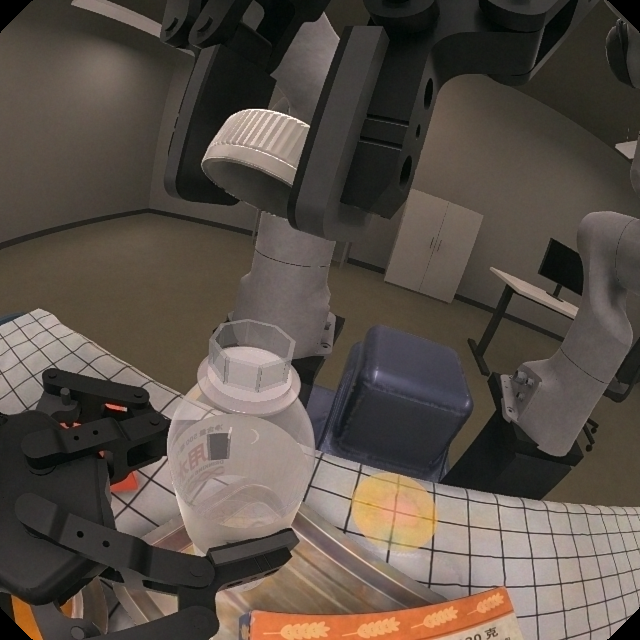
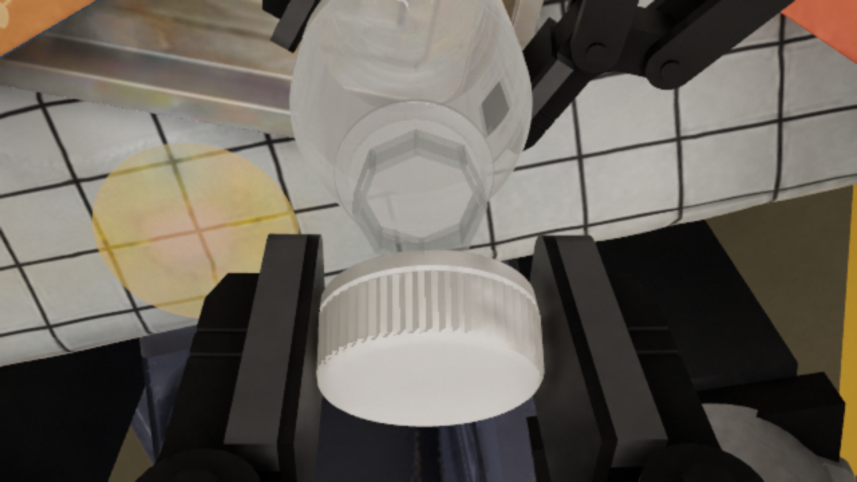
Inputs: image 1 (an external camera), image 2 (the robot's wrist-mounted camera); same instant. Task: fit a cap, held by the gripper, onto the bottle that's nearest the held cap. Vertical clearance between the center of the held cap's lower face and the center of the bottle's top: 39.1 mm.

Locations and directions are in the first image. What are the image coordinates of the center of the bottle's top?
x=253, y=340
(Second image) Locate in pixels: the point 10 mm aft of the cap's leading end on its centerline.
x=429, y=373
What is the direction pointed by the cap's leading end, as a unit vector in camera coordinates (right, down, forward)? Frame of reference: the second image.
[-0.02, -0.84, 0.54]
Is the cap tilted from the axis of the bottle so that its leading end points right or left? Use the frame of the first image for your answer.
left
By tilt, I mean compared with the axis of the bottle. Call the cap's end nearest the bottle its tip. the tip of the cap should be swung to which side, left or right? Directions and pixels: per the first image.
right
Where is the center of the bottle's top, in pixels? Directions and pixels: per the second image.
x=420, y=209
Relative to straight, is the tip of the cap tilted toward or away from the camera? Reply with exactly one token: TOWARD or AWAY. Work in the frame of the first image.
TOWARD
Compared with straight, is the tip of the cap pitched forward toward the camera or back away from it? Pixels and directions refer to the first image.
The tip is pitched forward toward the camera.
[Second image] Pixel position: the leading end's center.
x=427, y=305
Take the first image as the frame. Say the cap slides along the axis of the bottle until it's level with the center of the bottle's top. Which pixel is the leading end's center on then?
x=237, y=349
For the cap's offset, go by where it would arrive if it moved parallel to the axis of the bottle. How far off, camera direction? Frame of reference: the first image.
5 mm too close to the camera.
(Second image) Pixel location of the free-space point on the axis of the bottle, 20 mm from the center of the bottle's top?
x=423, y=269
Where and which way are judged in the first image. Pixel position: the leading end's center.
x=261, y=194
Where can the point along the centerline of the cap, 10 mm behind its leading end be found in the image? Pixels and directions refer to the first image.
x=282, y=156
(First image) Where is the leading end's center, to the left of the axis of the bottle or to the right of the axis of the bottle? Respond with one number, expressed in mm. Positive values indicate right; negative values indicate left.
-4
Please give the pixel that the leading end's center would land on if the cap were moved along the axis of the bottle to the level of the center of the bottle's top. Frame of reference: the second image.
x=420, y=176
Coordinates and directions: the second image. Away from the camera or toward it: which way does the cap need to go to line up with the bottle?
away
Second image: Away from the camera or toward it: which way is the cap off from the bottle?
toward
